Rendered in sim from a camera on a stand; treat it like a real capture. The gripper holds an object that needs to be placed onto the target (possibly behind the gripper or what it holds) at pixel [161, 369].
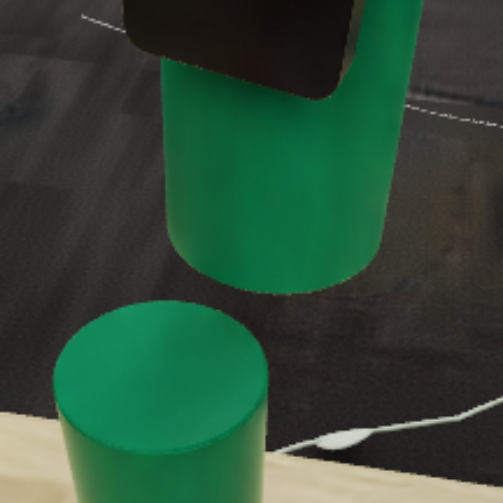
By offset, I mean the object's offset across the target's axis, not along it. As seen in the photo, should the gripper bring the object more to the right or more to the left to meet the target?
It should bring it more to the left.

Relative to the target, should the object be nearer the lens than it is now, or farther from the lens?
Nearer

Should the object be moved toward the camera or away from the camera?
toward the camera

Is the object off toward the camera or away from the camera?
away from the camera
